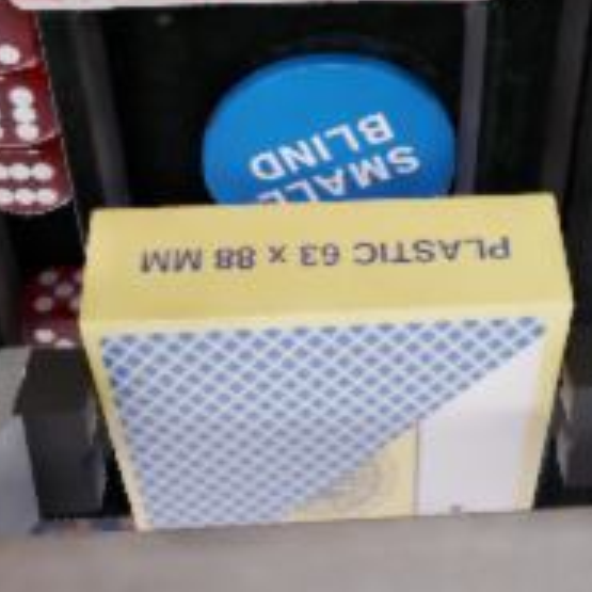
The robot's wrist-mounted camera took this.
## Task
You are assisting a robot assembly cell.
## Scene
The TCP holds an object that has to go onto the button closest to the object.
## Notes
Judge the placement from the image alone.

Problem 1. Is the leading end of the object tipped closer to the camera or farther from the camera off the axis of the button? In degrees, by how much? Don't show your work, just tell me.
Closer, 5.7 degrees

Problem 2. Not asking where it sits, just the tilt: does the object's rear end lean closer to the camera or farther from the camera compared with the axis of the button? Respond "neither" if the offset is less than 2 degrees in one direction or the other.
Farther

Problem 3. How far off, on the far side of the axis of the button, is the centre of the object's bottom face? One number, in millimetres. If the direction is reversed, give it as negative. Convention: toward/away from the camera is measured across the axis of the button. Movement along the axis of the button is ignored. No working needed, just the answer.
4.1

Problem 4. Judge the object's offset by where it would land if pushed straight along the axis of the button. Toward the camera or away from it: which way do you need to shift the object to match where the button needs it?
Toward

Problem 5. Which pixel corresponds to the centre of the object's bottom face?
(332, 374)

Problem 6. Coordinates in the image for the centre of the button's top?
(330, 165)

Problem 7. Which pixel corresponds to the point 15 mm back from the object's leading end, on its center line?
(335, 455)

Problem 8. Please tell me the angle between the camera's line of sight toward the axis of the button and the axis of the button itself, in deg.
42.4 degrees

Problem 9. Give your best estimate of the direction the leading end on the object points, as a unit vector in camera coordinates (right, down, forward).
[-0.07, -0.74, 0.67]

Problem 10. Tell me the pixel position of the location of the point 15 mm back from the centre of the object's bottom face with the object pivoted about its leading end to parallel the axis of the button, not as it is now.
(335, 450)
